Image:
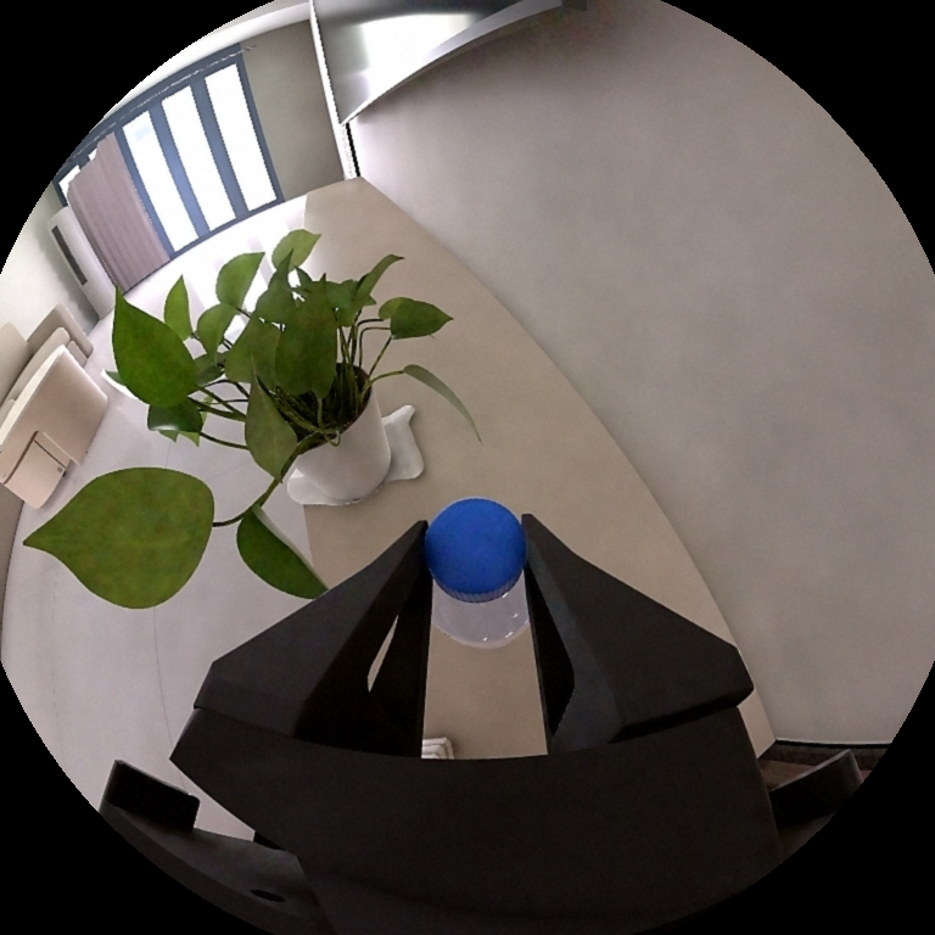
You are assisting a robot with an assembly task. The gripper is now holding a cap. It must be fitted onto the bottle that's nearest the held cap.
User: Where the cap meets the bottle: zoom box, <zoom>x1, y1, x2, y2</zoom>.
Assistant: <zoom>340, 480, 590, 730</zoom>
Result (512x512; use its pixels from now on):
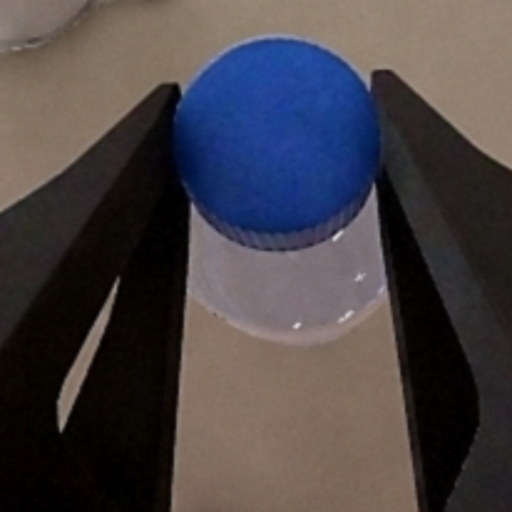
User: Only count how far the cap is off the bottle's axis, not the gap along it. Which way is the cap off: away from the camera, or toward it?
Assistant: toward
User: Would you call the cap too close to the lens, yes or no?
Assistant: Yes
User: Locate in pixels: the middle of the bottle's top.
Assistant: (272, 103)
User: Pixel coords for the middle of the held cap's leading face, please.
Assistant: (279, 156)
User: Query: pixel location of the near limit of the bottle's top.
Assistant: (285, 178)
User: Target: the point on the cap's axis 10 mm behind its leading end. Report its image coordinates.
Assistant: (276, 135)
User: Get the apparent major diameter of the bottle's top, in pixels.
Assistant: 157
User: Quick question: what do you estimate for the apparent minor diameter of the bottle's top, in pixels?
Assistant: 143
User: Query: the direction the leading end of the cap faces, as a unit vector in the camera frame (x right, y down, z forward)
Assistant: [0.07, 0.52, 0.85]
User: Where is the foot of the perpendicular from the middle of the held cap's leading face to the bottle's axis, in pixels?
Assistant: (270, 93)
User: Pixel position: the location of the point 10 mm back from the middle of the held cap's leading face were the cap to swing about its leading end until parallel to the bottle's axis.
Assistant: (275, 134)
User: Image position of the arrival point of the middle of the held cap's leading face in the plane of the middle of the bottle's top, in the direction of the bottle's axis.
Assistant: (281, 165)
